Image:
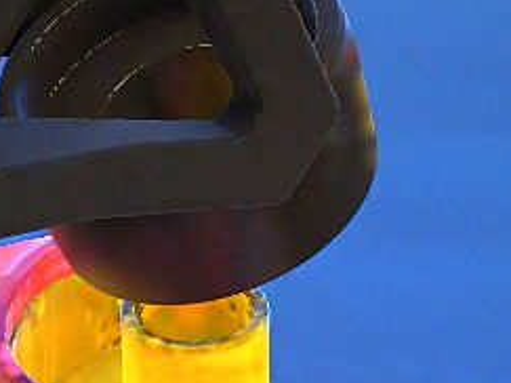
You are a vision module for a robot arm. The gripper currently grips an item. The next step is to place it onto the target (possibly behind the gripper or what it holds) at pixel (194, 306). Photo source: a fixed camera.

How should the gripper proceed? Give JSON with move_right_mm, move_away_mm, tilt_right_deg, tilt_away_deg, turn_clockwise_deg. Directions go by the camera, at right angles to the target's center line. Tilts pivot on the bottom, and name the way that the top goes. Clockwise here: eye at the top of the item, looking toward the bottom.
{"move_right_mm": -3.1, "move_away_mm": -1.5, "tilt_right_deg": 16, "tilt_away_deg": 9, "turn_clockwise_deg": 0}
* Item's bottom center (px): (216, 187)
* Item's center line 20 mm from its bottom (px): (171, 74)
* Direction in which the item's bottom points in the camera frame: [0.31, 0.72, 0.62]
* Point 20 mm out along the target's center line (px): (192, 179)
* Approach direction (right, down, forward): [0.03, 0.85, 0.53]
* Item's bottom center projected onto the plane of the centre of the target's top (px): (218, 299)
